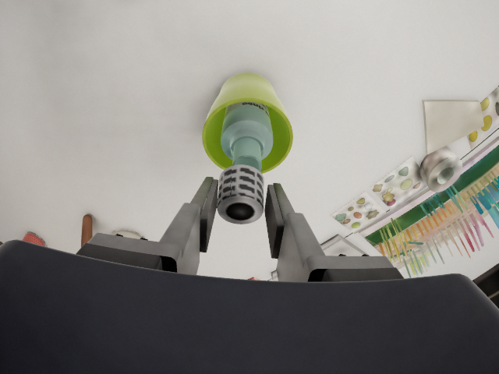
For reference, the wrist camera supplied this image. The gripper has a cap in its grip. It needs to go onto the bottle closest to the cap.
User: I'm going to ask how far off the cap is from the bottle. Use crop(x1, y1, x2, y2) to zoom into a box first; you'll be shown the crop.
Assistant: crop(190, 110, 310, 230)
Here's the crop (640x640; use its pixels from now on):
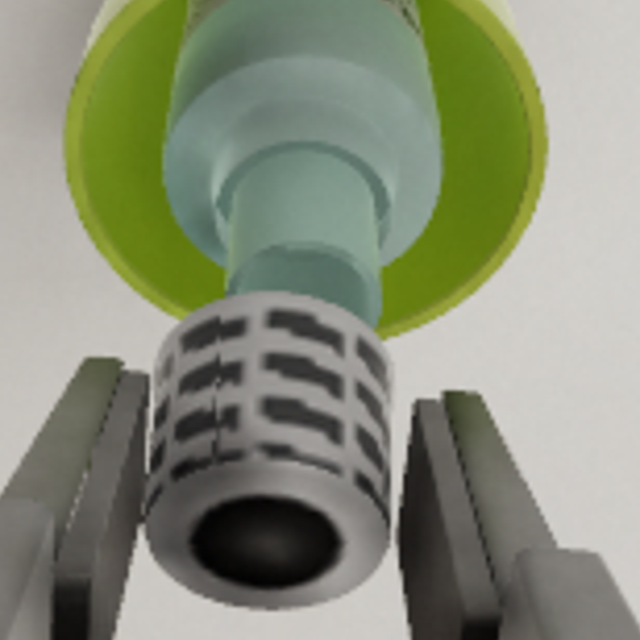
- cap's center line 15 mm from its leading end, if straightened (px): [271, 475]
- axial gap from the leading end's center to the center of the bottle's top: 20.9 mm
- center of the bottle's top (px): [303, 305]
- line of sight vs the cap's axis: 45°
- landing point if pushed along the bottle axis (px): [277, 273]

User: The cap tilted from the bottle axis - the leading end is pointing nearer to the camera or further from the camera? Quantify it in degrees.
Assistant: nearer, 5°

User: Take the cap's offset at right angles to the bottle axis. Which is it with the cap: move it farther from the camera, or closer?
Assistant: Move it farther from the camera, 4.9 mm.

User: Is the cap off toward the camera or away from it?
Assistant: toward
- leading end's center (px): [274, 382]
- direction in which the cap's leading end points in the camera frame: [0.02, -0.72, 0.69]
